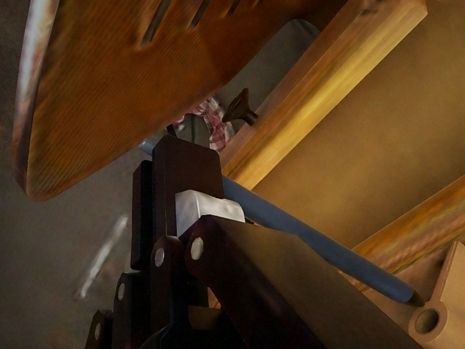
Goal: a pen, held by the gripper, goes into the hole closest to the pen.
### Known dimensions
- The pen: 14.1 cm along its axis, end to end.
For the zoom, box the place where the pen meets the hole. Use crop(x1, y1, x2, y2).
crop(325, 209, 465, 349)
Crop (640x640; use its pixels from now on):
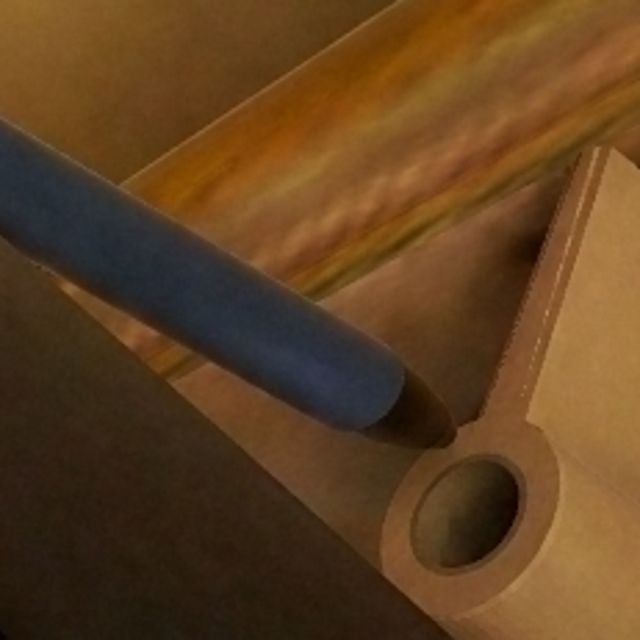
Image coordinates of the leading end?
[444, 434]
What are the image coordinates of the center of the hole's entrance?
[466, 513]
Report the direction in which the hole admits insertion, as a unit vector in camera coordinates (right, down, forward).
[0.79, 0.59, 0.13]
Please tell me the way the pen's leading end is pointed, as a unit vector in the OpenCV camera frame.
[0.81, 0.48, 0.34]
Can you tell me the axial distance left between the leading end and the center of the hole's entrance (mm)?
3.1 mm
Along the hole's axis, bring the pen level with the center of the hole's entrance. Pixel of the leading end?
[468, 452]
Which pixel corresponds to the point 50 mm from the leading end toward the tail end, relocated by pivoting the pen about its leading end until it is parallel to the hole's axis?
[50, 137]
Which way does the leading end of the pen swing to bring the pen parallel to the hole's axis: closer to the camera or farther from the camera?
closer
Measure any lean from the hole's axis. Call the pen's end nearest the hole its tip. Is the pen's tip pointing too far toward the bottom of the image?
No
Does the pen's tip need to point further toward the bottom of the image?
Yes
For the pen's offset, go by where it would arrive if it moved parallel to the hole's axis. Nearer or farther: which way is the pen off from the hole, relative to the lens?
Farther
